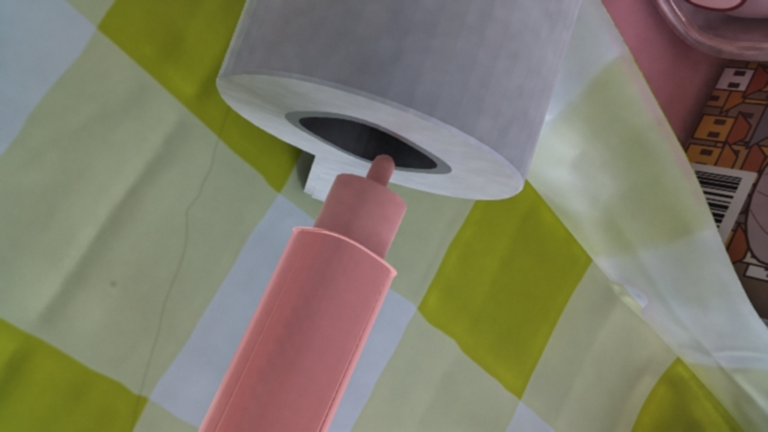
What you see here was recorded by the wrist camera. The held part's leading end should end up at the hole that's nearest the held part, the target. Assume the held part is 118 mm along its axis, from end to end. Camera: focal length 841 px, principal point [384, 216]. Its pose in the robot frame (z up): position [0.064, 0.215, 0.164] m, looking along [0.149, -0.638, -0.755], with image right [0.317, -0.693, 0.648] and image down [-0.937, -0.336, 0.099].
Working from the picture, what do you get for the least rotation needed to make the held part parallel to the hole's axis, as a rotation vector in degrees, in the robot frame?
[0, -3, 9]
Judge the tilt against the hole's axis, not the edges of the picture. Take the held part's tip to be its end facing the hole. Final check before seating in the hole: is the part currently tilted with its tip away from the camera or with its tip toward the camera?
It is tilted with its tip 8° away from the camera.
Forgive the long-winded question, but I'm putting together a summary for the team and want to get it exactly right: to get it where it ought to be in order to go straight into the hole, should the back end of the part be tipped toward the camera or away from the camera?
Away
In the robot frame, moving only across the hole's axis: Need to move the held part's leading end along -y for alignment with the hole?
no
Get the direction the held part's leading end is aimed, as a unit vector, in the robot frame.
[0.99, -0.16, -0.05]
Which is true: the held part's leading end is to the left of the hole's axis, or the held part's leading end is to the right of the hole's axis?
right
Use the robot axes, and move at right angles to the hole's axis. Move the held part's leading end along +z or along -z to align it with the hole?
-z
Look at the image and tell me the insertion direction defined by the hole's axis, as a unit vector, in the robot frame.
[1.00, 0.00, 0.00]
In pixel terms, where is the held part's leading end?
[387, 156]
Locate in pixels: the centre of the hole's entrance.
[367, 143]
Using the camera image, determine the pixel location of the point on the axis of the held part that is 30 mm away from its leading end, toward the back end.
[303, 341]
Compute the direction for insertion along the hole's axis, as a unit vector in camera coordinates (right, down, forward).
[0.32, -0.94, 0.15]
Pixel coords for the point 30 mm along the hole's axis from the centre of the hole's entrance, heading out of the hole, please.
[301, 334]
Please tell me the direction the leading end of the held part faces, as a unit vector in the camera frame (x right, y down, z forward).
[0.39, -0.88, 0.29]
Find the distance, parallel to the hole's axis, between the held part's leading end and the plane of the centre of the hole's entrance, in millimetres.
1.1 mm
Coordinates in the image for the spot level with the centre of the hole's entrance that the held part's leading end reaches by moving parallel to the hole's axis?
[390, 148]
